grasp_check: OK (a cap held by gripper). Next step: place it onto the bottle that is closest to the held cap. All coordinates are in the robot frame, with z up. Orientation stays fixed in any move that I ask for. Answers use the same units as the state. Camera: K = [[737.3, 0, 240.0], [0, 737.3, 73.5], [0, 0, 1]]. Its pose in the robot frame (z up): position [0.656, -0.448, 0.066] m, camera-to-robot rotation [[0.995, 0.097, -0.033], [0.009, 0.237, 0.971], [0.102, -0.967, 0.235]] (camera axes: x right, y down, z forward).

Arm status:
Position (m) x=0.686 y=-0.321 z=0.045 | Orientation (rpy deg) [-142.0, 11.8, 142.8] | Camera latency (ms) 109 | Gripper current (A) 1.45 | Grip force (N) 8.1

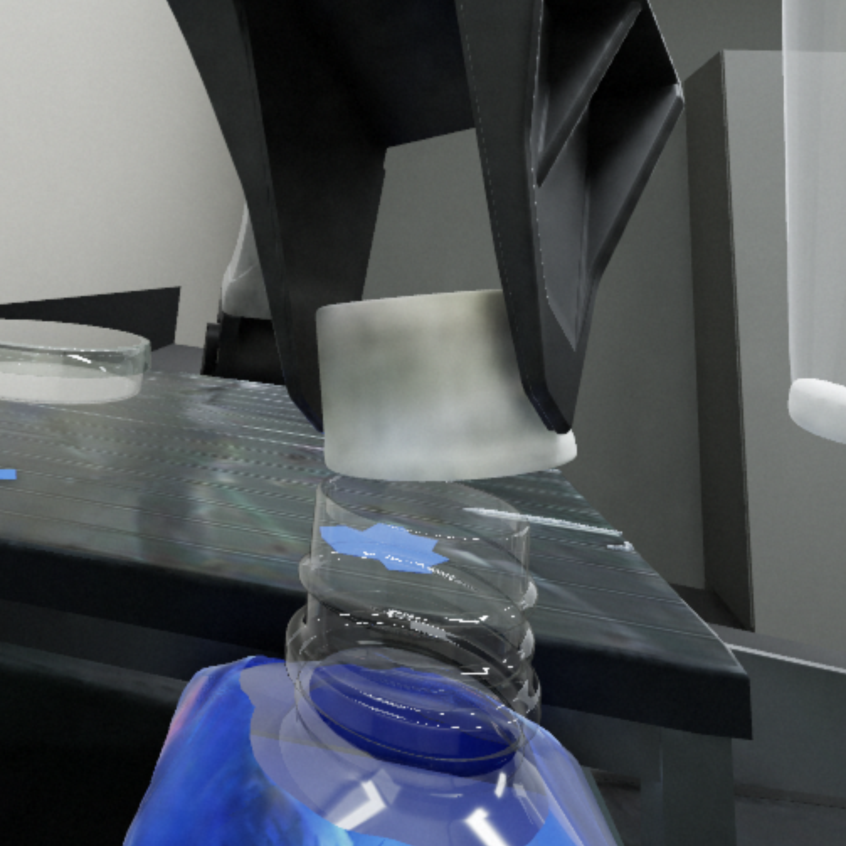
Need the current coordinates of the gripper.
x=0.686 y=-0.321 z=0.045

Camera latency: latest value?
109 ms

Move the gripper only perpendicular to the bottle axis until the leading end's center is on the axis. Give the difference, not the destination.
x=-0.004 y=0.000 z=0.000
